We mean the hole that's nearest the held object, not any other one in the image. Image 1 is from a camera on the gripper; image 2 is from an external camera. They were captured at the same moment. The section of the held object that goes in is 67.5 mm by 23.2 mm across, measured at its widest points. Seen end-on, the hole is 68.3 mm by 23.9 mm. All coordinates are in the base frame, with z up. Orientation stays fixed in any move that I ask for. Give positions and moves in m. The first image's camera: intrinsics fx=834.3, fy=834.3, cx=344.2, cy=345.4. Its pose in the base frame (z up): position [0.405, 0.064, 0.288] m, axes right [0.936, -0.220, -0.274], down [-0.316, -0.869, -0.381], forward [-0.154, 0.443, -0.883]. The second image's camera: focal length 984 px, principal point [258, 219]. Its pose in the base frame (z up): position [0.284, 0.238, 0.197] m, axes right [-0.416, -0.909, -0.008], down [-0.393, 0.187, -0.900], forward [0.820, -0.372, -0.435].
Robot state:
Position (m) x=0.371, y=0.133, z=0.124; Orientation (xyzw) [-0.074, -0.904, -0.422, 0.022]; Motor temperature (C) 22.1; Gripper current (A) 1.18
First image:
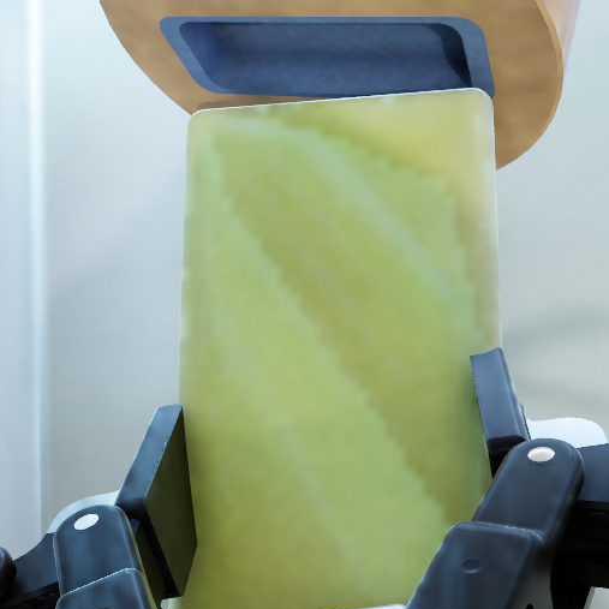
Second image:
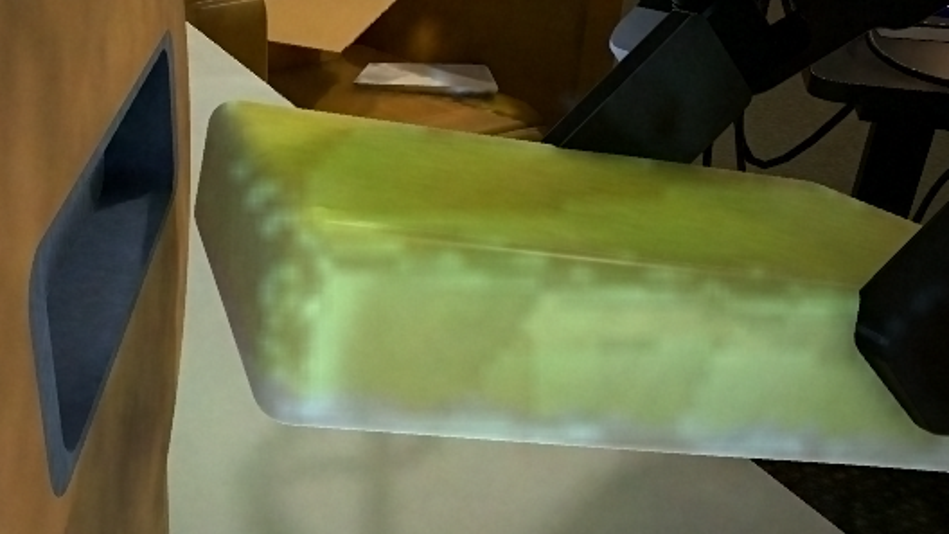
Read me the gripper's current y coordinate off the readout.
0.133 m
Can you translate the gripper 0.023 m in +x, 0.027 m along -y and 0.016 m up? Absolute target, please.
x=0.394, y=0.106, z=0.140
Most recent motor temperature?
22.1 C
